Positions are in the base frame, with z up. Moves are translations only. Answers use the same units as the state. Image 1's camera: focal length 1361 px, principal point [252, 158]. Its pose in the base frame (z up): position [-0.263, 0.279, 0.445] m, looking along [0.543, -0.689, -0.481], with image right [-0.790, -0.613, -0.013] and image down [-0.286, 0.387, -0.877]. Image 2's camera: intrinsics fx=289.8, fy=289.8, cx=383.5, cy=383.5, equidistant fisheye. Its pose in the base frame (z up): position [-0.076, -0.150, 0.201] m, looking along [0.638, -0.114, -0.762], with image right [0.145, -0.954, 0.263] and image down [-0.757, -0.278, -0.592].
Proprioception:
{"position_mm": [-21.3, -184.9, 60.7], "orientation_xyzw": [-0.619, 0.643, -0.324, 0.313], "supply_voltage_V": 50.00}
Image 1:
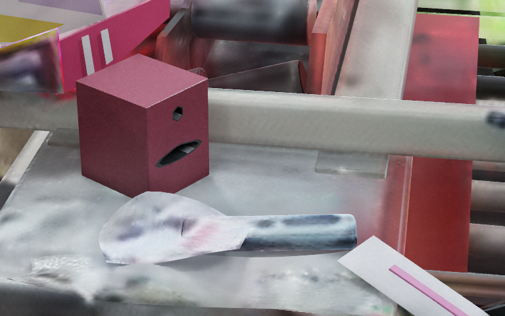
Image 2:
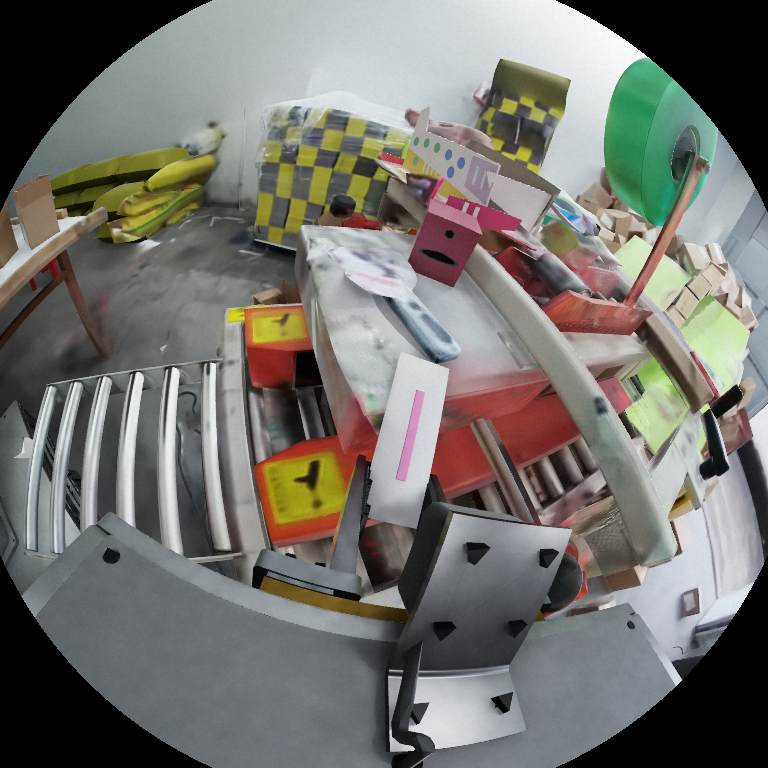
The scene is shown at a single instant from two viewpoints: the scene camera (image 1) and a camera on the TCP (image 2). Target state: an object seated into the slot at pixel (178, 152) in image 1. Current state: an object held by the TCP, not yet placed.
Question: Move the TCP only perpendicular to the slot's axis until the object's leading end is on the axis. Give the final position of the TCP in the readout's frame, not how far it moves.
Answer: [-21.2, -183.2, 75.3]
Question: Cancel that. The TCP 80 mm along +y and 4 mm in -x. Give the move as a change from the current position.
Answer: [-4.0, 80.0, 0.0]
